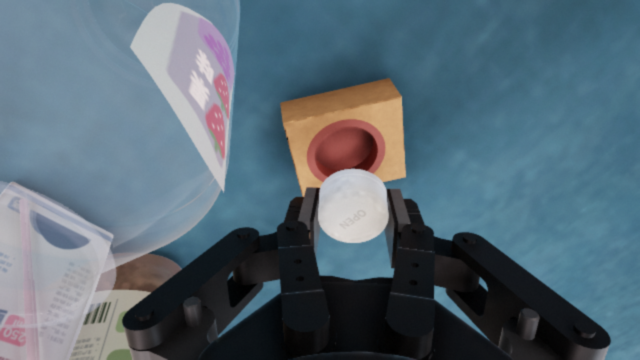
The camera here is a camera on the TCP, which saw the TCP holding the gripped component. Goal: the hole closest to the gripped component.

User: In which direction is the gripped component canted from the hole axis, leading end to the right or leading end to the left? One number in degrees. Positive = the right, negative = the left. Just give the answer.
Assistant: 10
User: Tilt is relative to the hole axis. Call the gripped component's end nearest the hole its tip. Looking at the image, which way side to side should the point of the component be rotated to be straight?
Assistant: Left
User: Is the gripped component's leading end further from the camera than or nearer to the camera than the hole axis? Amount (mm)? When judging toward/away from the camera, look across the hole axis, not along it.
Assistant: Further, 5.4 mm
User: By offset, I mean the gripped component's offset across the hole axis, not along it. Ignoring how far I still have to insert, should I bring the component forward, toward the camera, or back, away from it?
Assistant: I should bring it forward.
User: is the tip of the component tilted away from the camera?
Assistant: yes
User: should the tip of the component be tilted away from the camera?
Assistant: no
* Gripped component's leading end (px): [352, 196]
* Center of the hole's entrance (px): [346, 154]
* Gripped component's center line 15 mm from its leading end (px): [353, 216]
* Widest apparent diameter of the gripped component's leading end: 68 px
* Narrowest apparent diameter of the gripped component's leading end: 52 px
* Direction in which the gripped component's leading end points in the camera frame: [0.06, -0.60, 0.80]
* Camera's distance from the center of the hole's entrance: 21.5 cm
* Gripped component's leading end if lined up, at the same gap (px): [357, 185]
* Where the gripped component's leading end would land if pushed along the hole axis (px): [342, 164]
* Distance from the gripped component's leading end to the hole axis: 6.5 mm
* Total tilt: 11°
